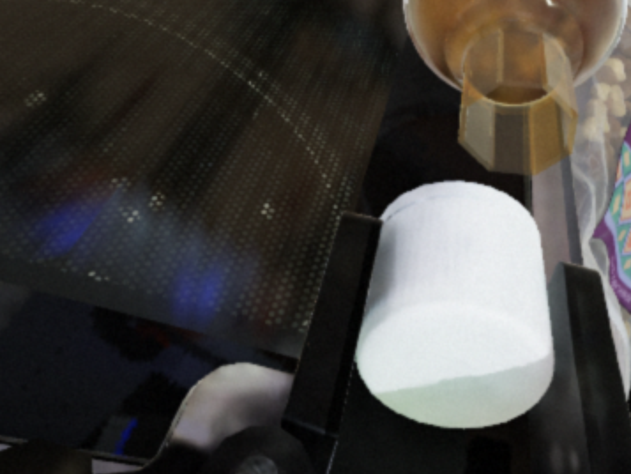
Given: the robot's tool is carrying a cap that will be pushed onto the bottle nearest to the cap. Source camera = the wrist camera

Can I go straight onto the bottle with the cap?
Not yet. Move the cap 10.9 mm right and 8.9 mm towards the camera. Then guide it straight on.
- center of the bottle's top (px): (517, 129)
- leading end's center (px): (456, 242)
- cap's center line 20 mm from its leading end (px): (448, 345)
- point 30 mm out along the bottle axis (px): (519, 244)
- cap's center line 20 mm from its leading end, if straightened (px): (447, 344)
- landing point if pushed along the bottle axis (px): (464, 159)
